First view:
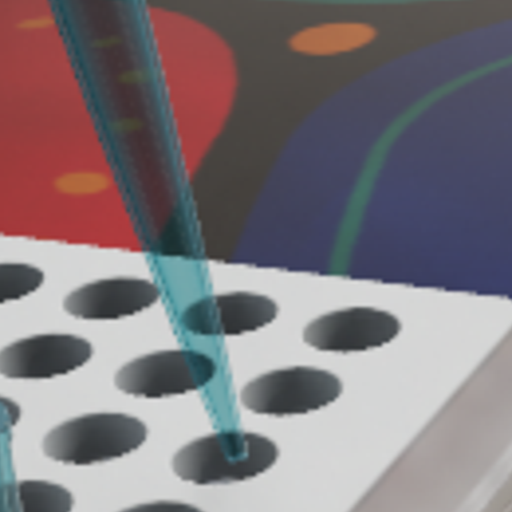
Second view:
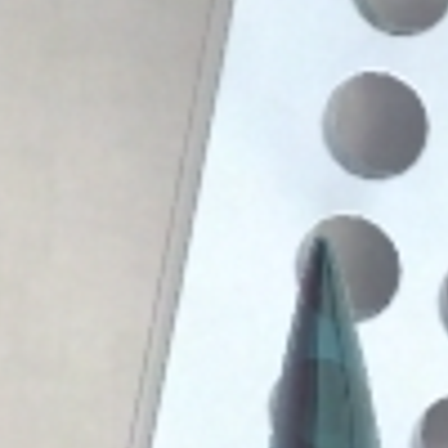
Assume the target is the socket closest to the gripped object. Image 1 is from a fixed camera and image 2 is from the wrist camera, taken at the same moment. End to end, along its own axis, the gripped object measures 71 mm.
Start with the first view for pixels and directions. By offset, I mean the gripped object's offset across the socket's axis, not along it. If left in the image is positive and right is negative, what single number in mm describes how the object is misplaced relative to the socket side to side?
-1 mm

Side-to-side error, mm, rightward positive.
1 mm

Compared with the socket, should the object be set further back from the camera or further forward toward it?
Further back

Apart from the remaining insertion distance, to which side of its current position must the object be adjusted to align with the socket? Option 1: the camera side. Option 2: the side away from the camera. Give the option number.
2

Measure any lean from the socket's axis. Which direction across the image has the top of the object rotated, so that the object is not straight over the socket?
Left

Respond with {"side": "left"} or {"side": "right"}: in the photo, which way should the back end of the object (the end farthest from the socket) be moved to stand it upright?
{"side": "right"}

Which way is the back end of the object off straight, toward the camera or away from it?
Away from the camera, by 12.3°.

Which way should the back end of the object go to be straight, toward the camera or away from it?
Toward the camera, by 12.3°.

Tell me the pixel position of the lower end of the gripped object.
(237, 458)

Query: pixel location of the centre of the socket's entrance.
(223, 456)

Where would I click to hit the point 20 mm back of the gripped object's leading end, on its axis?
(153, 184)

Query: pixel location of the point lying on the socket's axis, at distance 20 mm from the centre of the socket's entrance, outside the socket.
(186, 195)

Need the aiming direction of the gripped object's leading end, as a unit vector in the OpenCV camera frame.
[0.22, 0.90, 0.37]

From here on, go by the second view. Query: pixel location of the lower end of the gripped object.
(322, 245)

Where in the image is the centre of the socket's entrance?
(347, 268)

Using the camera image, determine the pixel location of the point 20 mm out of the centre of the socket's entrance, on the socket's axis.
(284, 323)

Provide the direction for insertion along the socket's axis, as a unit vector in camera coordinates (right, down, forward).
[0.27, -0.02, 0.96]

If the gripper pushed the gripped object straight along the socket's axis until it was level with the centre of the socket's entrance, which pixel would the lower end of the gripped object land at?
(325, 243)

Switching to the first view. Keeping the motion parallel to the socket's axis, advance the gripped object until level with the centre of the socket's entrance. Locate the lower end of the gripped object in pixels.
(239, 469)

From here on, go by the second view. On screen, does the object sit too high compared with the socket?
Yes
